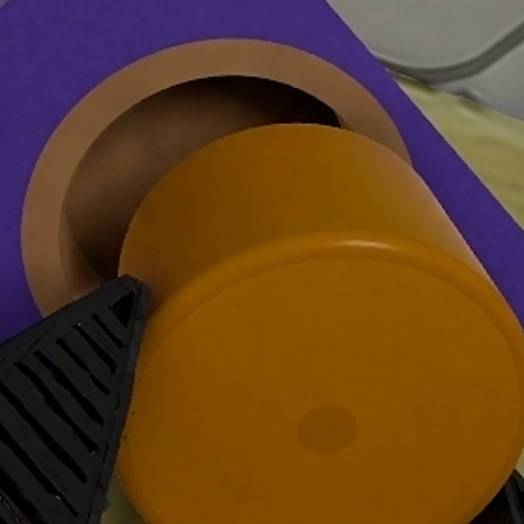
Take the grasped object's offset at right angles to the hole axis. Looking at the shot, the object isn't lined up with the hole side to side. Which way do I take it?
Left
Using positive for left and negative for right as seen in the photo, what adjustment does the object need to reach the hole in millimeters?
+6.8 mm
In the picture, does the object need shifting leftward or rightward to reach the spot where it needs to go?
It needs shifting leftward.
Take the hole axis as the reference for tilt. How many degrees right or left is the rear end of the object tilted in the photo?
5° left.
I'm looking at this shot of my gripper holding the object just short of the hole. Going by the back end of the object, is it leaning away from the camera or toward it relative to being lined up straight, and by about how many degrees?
Away from the camera, 3°
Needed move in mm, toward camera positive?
5.5 mm
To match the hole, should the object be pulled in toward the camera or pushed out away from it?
Pulled in
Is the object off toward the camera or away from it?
away
